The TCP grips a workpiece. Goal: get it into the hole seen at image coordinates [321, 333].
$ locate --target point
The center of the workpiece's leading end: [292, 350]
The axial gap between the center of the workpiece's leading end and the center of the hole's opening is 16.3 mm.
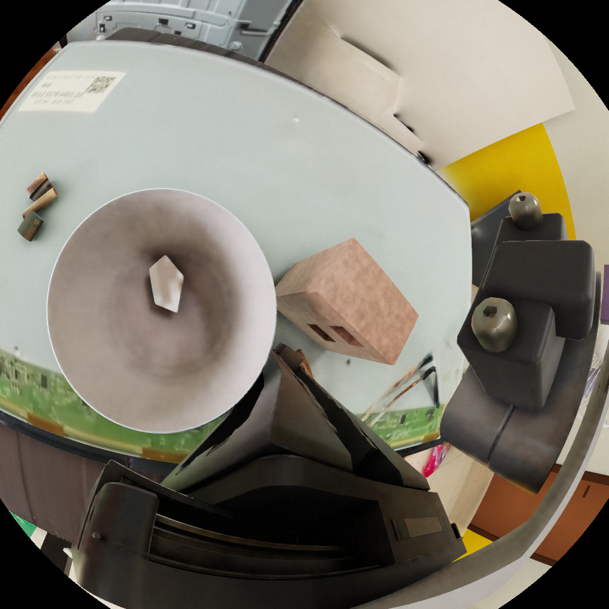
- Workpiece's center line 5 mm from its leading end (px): [286, 358]
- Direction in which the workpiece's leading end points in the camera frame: [0.59, -0.77, 0.23]
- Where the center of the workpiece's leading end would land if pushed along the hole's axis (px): [310, 323]

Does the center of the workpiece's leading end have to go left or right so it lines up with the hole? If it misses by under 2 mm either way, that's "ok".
Right

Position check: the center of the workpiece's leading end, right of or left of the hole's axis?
Left

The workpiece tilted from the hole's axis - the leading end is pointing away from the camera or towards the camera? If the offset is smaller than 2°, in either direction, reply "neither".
Towards

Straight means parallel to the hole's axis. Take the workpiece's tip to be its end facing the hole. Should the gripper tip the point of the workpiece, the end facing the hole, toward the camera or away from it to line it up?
Away from it

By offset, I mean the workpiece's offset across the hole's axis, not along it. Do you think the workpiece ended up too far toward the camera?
Yes

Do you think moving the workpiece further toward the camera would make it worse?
Yes

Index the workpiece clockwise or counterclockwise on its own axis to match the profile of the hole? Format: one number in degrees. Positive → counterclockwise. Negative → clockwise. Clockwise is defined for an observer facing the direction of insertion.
3
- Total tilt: 4°
